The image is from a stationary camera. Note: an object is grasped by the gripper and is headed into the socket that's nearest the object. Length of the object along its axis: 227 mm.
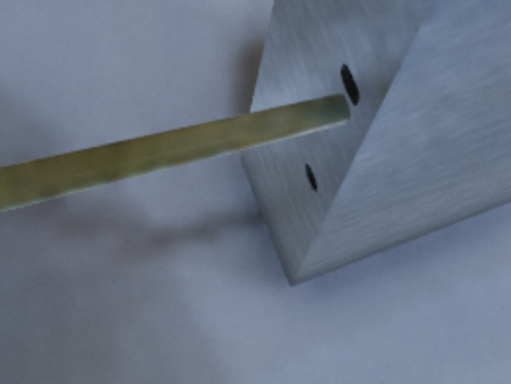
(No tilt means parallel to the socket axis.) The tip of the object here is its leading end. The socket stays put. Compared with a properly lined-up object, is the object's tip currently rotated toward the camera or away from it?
The tip is rotated 11° away from the camera.
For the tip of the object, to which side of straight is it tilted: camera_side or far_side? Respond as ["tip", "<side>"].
["tip", "far_side"]
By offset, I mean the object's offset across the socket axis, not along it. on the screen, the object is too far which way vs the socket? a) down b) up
a
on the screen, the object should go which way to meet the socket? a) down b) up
b
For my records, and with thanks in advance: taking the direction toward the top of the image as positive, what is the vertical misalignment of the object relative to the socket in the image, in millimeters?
-2.8 mm
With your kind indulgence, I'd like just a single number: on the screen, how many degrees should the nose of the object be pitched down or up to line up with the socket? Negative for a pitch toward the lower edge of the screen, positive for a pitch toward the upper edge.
+6°
